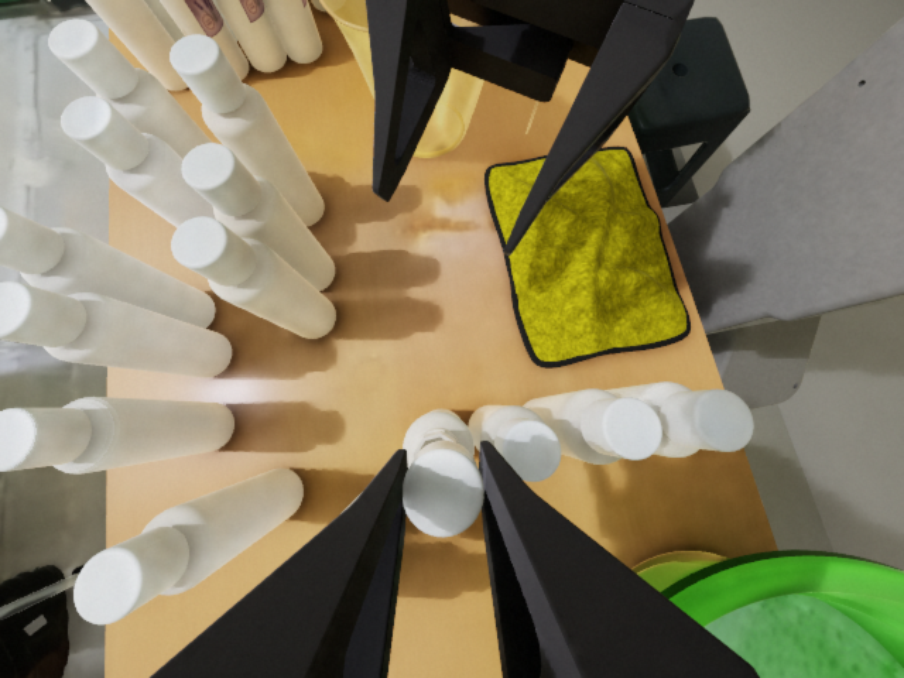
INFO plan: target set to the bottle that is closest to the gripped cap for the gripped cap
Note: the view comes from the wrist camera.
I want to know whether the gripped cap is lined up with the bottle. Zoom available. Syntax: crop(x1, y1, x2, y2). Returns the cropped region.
crop(380, 420, 530, 570)
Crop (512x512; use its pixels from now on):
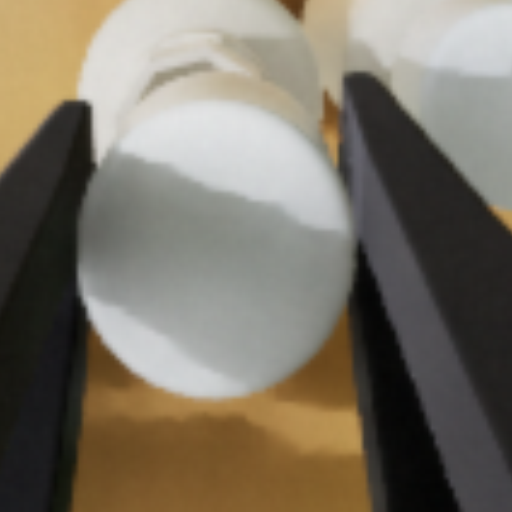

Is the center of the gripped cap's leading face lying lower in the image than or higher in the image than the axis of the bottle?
lower

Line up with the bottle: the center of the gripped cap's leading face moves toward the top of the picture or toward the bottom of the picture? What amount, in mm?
up, 3.6 mm

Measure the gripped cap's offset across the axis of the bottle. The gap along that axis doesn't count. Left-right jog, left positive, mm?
3.0 mm
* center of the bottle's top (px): x=195, y=130
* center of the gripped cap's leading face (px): x=218, y=192
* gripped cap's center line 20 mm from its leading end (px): x=216, y=240
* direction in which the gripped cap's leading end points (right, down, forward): [-0.01, 0.20, 0.98]
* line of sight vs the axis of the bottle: 9 degrees
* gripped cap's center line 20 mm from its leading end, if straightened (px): x=217, y=241
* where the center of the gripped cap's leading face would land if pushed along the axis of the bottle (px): x=219, y=161
